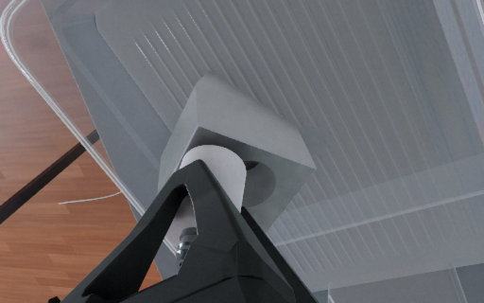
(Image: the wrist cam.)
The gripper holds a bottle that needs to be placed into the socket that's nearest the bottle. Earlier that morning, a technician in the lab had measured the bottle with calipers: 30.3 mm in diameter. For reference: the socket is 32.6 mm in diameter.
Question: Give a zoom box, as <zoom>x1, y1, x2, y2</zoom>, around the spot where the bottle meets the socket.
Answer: <zoom>120, 30, 340, 250</zoom>
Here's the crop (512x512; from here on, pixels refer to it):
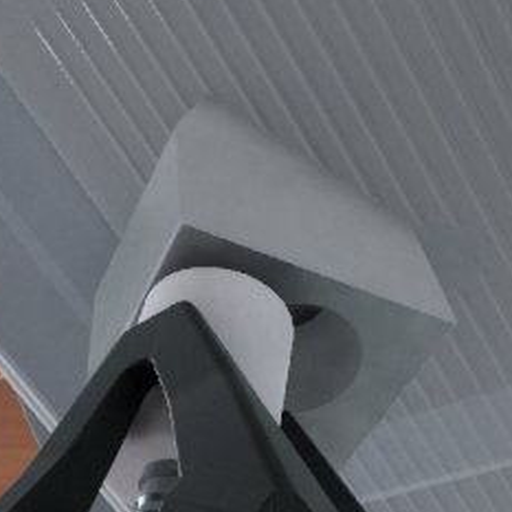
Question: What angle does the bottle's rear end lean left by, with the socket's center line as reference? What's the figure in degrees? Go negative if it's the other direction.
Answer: +15
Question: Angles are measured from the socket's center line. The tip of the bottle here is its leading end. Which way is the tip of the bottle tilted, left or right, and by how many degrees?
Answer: Right, 15 degrees
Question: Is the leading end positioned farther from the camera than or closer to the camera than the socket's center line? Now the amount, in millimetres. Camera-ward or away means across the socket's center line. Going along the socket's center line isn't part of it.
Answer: 19.5 mm closer
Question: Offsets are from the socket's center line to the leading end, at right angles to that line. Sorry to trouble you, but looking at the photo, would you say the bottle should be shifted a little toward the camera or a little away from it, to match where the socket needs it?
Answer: away
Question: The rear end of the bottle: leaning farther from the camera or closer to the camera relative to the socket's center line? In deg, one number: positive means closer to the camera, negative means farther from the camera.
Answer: -6
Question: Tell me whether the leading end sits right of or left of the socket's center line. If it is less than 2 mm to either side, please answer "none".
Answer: Left
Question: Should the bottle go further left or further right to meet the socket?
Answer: right
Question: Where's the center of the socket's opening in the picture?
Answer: (291, 362)
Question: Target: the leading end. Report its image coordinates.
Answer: (219, 318)
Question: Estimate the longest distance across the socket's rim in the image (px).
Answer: 146
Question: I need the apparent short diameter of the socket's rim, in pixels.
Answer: 109
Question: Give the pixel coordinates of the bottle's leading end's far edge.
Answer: (231, 367)
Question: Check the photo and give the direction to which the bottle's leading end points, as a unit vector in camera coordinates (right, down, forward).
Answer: [0.12, -0.69, 0.72]
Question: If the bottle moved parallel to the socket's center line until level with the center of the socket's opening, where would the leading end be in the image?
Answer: (218, 303)
